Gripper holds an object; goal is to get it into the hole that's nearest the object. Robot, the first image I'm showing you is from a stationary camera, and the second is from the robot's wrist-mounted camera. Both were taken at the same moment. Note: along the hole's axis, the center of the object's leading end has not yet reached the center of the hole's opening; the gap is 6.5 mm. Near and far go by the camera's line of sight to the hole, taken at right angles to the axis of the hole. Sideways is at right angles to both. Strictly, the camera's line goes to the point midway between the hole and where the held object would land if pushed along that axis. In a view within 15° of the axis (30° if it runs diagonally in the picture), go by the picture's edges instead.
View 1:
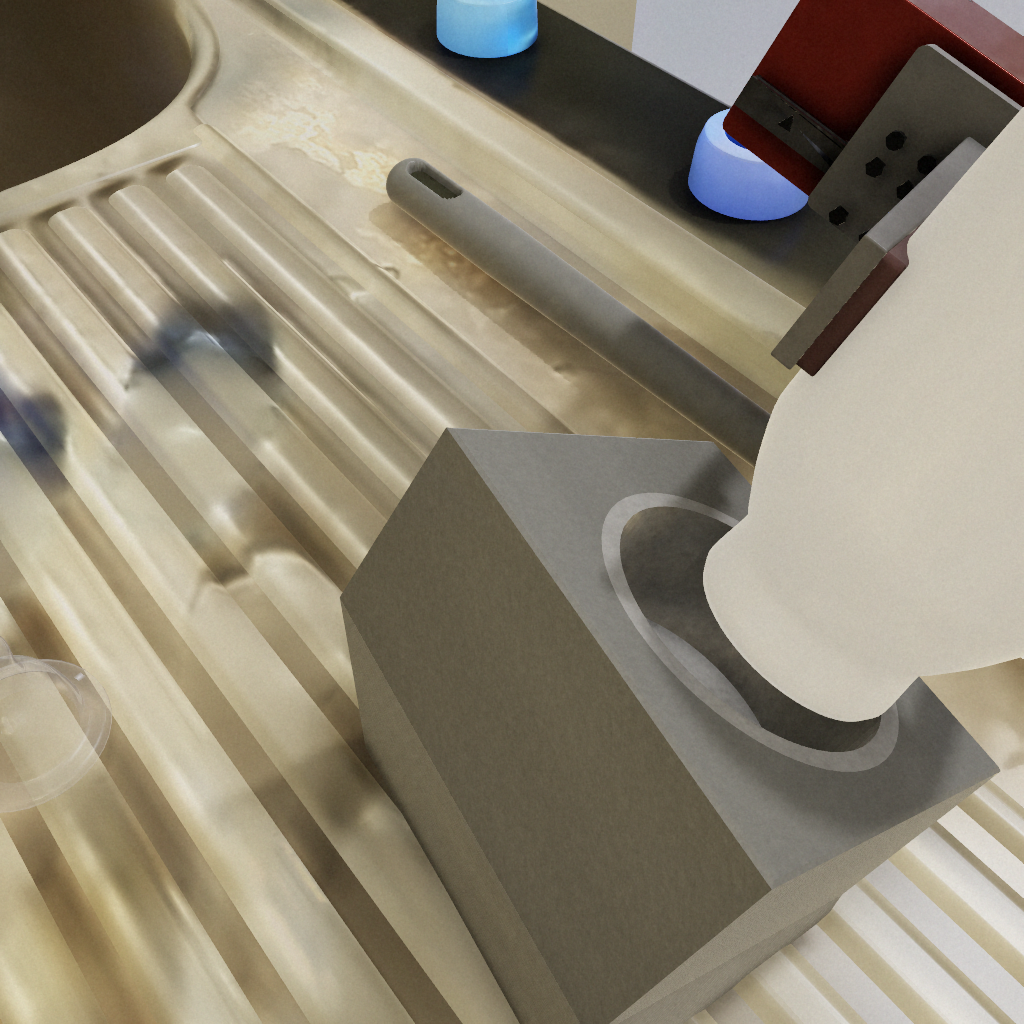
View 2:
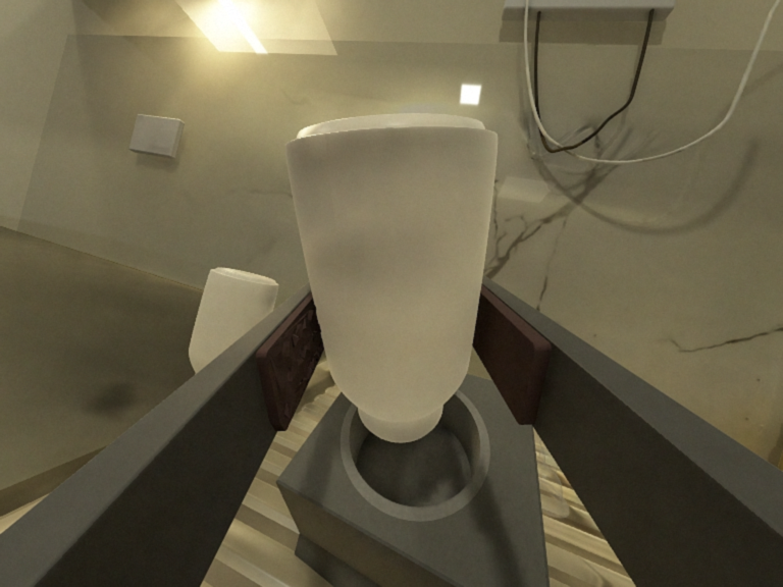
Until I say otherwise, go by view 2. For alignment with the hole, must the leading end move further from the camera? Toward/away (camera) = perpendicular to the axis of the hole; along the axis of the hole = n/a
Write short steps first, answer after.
View 2: leading end at [400, 402], hole at [413, 427]
View 1: leading end at [791, 631], hole at [752, 618]
Let g be the gap along the axis, d the offset away from view 2's camera, and s the offset to the right in view 2
s ≈ -5.7 mm
In view 2 it looks 9.2 mm out along the axis: 0.55 g + 0.83 d + 0.04 s = 9.2
In view 1 it looks 2.7 mm out along the axis: 0.89 g - 0.45 d = 2.7
Solving: g = 6.6 mm, d = 7.0 mm
Final answer: No

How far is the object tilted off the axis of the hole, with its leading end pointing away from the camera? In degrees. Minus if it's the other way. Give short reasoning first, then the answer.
If it were straight, the object would be seen about 38° from end-on
It's seen about 39° from end-on
Its tail end leans 39 - 38 = 1° further from the camera, so its leading end points nearer to the camera
Final answer: -1
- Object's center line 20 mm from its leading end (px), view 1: [876, 549]
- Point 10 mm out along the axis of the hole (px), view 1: [789, 580]
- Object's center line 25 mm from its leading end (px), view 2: [398, 359]
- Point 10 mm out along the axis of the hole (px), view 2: [413, 412]
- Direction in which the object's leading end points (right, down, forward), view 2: [0.04, 0.89, 0.45]
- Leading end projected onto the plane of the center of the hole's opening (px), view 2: [400, 412]
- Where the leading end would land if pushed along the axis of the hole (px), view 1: [766, 656]
